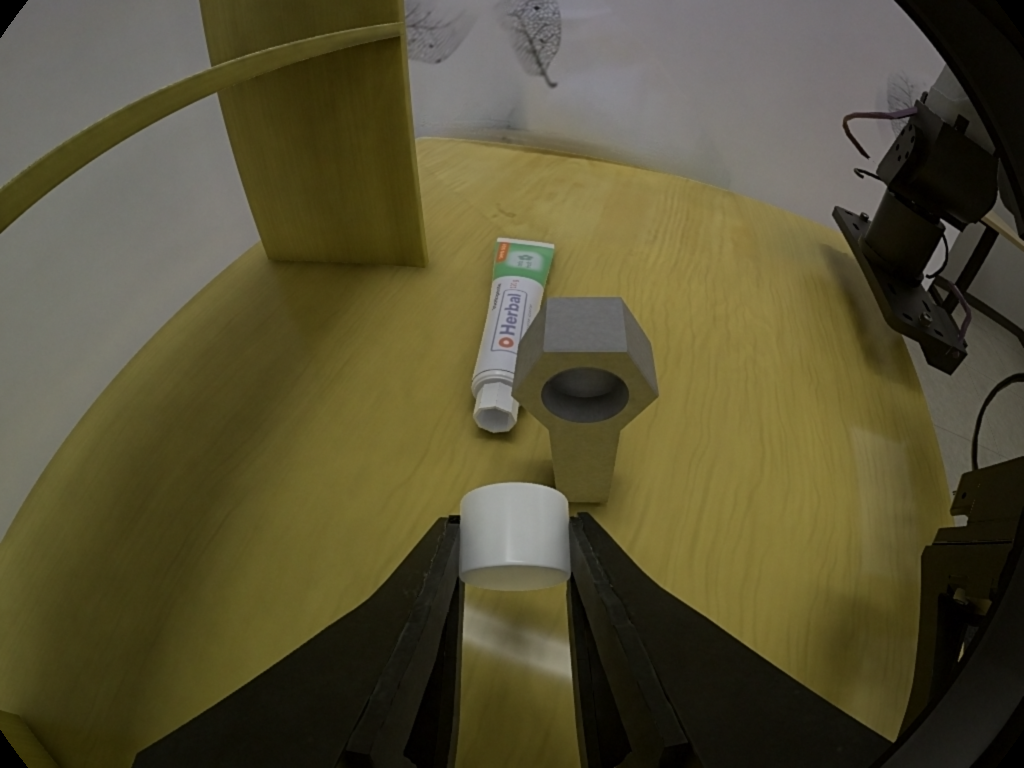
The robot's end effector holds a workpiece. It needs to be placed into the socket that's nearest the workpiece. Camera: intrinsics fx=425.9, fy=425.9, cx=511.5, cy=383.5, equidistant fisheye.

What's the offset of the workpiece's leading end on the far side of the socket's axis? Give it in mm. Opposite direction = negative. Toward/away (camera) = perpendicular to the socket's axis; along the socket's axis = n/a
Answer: -7.3
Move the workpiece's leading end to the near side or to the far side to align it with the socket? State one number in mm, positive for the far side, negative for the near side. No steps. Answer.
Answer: 7.3
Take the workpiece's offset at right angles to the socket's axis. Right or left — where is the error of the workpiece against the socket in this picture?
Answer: Left
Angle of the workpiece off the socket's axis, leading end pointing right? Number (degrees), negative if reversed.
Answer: -6.4
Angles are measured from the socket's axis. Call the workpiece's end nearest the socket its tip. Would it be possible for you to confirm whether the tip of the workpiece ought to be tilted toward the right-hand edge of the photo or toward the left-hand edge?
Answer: It ought to be tilted toward the right-hand edge.
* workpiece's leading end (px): (514, 505)
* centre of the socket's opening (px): (585, 397)
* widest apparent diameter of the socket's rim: 88 px
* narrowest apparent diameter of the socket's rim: 56 px
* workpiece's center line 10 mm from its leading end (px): (514, 545)
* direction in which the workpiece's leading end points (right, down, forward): [0.00, -0.76, 0.65]
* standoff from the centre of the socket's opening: 39.9 mm
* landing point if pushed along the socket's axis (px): (529, 378)
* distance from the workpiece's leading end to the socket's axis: 18.4 mm
